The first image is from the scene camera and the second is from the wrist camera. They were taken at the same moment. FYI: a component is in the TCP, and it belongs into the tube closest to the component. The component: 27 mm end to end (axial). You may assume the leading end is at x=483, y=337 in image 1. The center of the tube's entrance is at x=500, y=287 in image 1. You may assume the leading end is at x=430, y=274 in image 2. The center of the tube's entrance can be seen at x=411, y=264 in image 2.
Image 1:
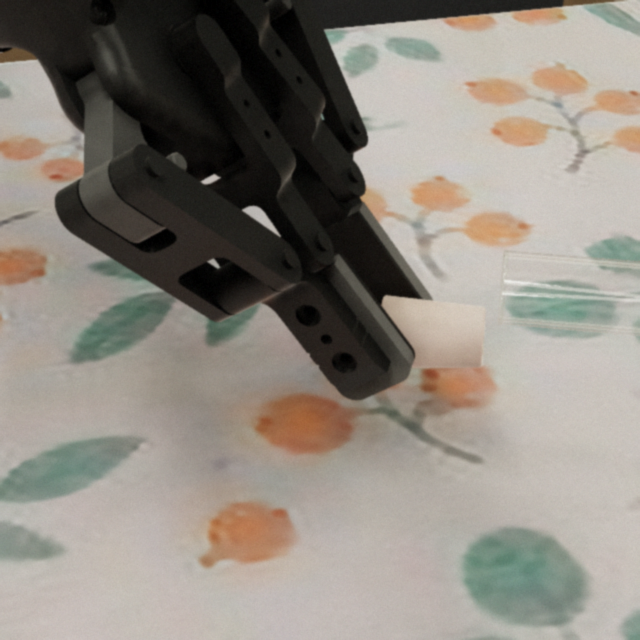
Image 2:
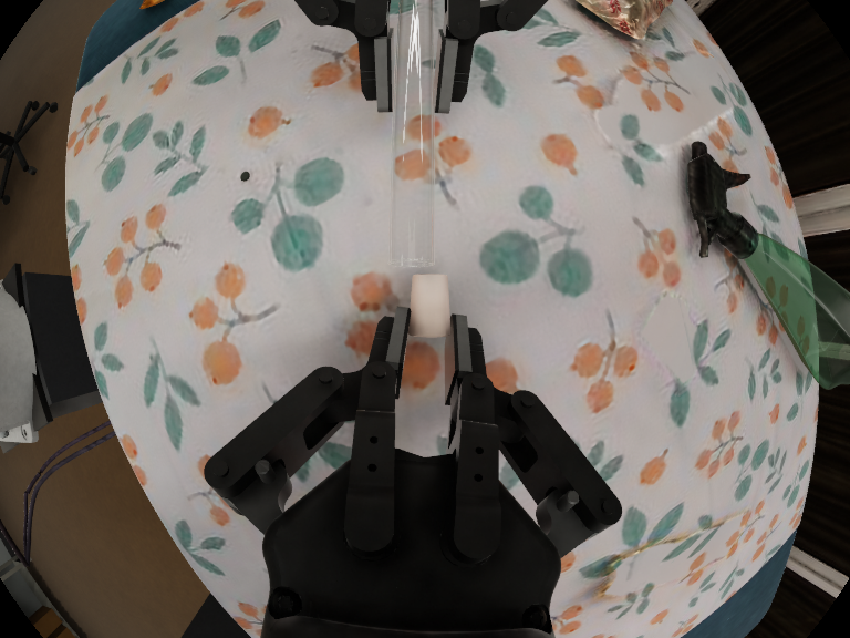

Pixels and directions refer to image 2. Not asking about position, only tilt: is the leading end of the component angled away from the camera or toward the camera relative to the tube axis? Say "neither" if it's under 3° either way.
neither
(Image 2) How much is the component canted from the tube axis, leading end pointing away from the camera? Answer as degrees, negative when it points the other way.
-2
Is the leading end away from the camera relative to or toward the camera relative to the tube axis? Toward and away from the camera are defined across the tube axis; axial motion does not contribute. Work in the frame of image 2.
Away
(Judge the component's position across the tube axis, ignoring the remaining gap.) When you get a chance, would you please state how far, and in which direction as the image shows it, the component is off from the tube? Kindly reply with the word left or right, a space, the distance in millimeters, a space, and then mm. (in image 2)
right 8.1 mm
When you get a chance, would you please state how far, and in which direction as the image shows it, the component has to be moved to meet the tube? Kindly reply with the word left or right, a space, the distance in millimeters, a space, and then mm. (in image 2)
left 8.1 mm
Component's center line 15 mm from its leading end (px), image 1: x=426, y=334
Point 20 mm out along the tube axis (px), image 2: x=411, y=312
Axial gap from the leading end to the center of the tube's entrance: 3.3 mm
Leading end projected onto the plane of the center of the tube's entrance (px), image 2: x=430, y=267
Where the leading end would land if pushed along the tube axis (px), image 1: x=496, y=338
